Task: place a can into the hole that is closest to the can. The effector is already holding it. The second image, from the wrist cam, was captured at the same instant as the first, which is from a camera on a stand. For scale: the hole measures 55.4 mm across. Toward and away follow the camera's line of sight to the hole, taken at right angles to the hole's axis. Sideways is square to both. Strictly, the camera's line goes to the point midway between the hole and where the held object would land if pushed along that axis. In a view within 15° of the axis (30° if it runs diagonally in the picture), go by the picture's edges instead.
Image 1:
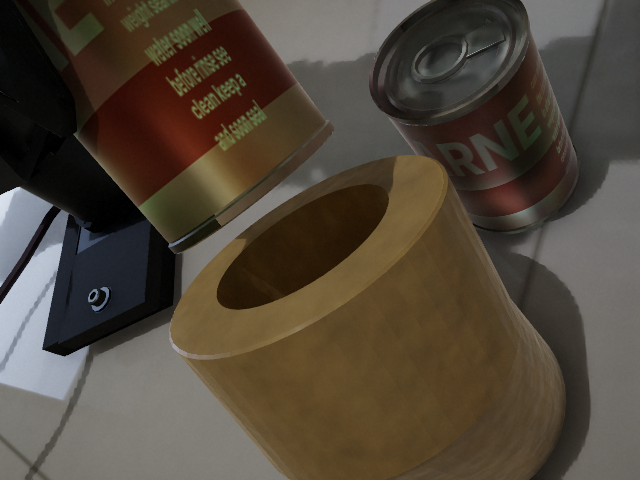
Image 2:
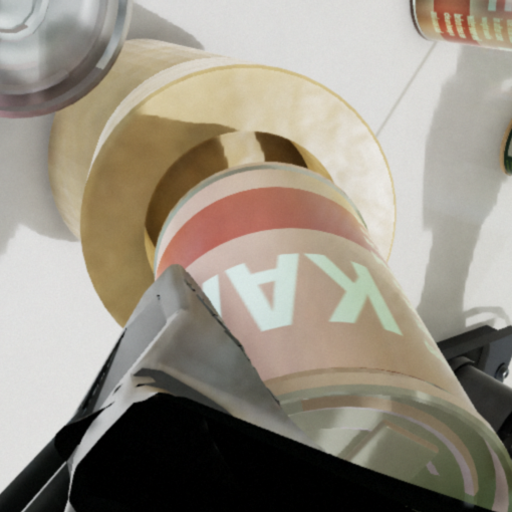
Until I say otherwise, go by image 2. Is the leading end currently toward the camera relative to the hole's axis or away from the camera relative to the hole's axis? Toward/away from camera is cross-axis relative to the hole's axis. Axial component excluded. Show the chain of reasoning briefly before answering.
Image 2: leading end at (264, 266), hole at (247, 234)
Image 1: leading end at (254, 189), hole at (299, 241)
Let g be the gap along the axis, d the offset away from image 2's camera, and s the offset to the right in image 2
s ≈ -0.5 mm
In image 2 it looks 8.9 mm out along the axis: 0.34 g + 0.94 d = 8.9
In image 1 it looks 18.2 mm out along the axis: 0.94 g - 0.07 d - 0.34 s = 18.2
Solving: g = 19.4 mm, d = 2.5 mm
Final answer: Away
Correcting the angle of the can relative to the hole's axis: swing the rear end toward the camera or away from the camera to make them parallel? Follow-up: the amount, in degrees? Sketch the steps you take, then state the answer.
Leading end at (264, 266)
50 mm back along its center line: (293, 395)
If it were straight, that would be at (321, 364)
The difference has a component of 14.2 px away from the camera
At about 4.72 px/mm, that's 14.2 / 4.72 = 3.0 mm
Its rear end leans asin(3.0 / 50) = 3° that way, so its leading end points toward the camera
Final answer: 3° toward
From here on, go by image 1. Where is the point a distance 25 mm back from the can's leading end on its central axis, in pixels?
(193, 112)
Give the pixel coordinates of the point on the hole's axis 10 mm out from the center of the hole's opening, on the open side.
(280, 212)
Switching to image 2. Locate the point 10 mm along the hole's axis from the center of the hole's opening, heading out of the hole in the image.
(254, 245)
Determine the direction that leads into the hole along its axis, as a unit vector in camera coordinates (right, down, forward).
[-0.23, -0.38, 0.90]
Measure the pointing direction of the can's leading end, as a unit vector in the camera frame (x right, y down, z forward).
[-0.13, -0.49, 0.86]
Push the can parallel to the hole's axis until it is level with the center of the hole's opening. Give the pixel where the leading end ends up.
(250, 242)
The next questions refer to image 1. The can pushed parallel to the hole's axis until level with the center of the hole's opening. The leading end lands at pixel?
(292, 246)
